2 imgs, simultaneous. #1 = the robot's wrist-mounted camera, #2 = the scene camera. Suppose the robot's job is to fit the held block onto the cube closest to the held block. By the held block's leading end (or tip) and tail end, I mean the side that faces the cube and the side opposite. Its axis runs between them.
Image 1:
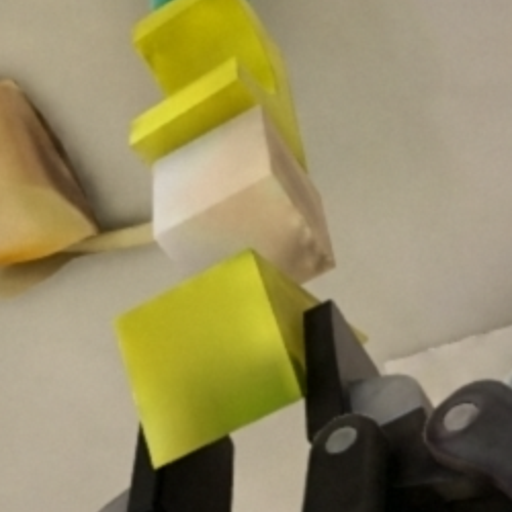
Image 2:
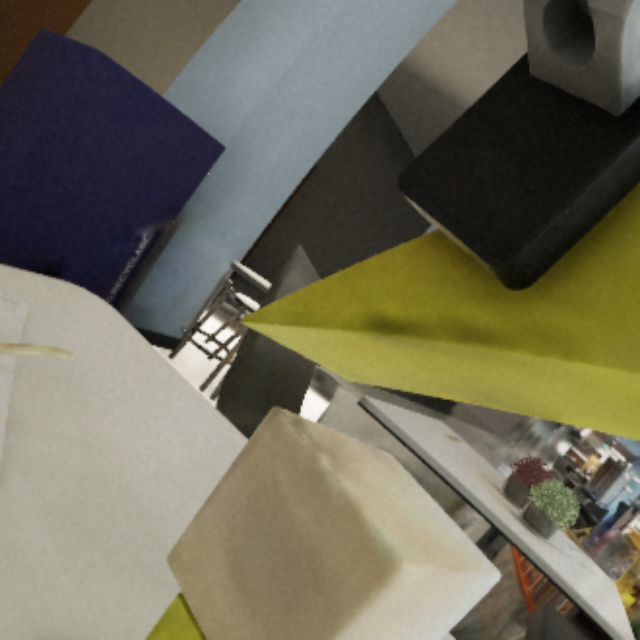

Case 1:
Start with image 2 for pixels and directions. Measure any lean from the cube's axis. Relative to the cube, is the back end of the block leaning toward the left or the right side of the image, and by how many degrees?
Toward the left side, 22 degrees
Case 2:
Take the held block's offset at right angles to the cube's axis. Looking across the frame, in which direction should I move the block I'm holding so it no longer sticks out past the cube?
To the right.
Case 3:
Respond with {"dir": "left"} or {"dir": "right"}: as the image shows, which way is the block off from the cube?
{"dir": "left"}
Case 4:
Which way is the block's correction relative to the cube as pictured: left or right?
Right
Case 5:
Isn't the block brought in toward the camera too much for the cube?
No
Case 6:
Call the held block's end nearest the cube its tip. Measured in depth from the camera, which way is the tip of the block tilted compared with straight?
Toward the camera
